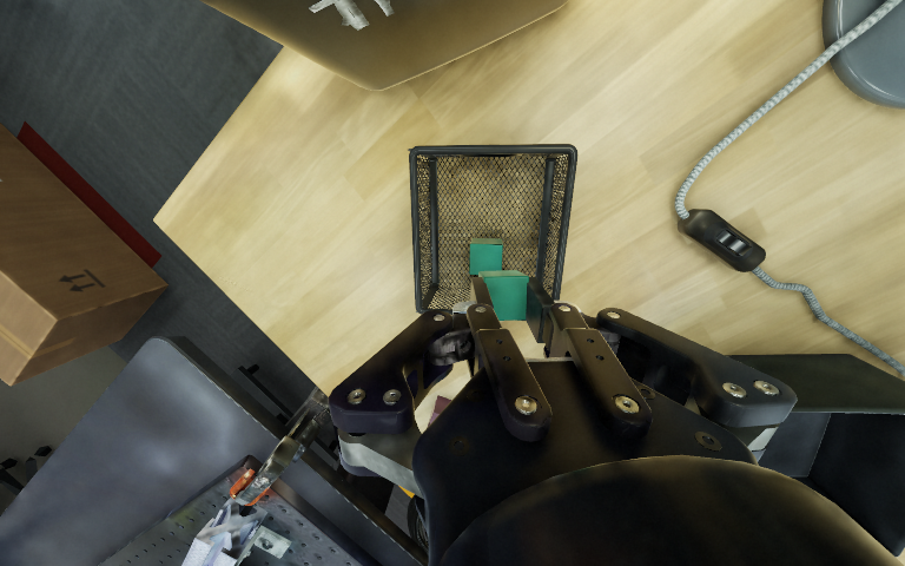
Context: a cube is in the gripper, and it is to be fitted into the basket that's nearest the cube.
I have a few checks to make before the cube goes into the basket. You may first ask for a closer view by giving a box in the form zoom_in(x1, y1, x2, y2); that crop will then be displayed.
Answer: zoom_in(320, 80, 750, 510)
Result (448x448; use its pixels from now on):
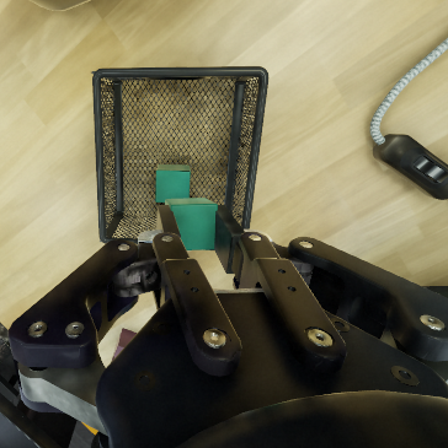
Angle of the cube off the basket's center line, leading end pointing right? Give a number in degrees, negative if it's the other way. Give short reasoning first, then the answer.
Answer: Leading end at (184, 218)
20 mm back along its center line: (191, 225)
If it were straight, that would be at (185, 231)
The difference has a component of 5.9 px right
At about 1.82 px/mm, that's 5.9 / 1.82 = 3.2 mm
Its rear end leans asin(3.2 / 20) = 9° that way, so its leading end points left
Answer: -9
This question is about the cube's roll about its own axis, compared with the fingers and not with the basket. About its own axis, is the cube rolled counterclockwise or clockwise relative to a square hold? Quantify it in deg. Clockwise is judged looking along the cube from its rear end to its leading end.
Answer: 0°
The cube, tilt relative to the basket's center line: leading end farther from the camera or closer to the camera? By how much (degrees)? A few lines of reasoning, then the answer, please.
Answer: Leading end at (184, 218)
20 mm back along its center line: (191, 225)
If it were straight, that would be at (185, 231)
The difference has a component of 4.9 px closer to the camera
At about 1.67 px/mm, that's 4.9 / 1.67 = 2.9 mm
Its rear end leans asin(2.9 / 20) = 8° that way, so its leading end points farther from the camera
Answer: 8° farther
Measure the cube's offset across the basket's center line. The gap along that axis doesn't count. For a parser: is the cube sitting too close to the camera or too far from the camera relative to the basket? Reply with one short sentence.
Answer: It is too far from the camera.
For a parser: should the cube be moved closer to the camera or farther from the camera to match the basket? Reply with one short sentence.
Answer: It should be moved closer to the camera.
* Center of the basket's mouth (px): (173, 166)
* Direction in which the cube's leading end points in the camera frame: [-0.03, -0.18, 0.98]
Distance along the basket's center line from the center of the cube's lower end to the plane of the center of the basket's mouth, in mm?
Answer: Hard to tell from nearly end-on: probably 1 to 21 mm. A side view would help.
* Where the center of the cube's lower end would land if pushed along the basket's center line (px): (184, 212)
